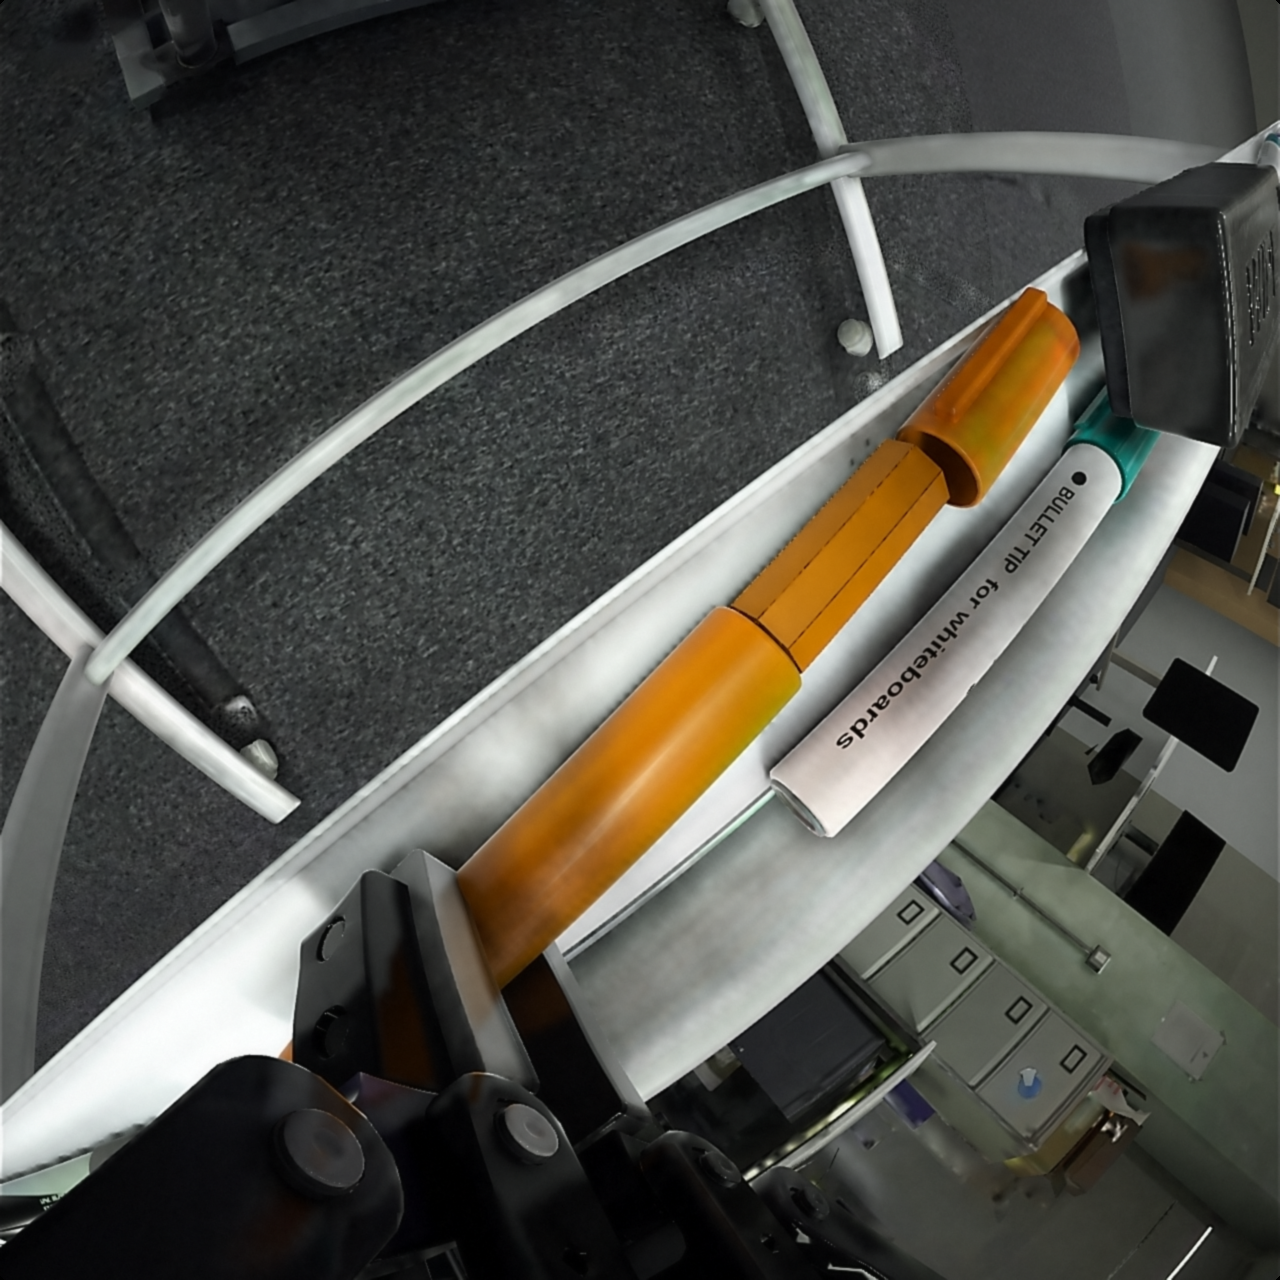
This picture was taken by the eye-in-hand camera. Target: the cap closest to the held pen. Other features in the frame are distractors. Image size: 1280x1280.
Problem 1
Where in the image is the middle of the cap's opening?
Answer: (936, 469)
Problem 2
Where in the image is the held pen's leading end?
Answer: (911, 474)
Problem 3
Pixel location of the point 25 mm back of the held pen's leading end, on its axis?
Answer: (812, 587)
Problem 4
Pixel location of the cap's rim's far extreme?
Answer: (921, 486)
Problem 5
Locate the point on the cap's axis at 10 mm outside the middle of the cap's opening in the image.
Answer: (899, 513)
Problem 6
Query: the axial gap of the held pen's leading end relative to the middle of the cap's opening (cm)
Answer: 0.23
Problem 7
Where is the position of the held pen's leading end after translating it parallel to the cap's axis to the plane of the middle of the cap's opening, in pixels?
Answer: (919, 465)
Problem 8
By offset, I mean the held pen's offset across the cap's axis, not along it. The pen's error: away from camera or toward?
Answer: Away from the camera.
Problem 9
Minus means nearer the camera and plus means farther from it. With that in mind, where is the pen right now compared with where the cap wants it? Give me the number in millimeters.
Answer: +2.5 mm
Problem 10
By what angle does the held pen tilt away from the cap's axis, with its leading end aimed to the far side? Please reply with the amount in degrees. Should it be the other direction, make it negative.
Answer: 5
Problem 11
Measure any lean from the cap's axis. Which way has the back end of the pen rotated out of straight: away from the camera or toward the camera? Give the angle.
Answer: Toward the camera, 5°
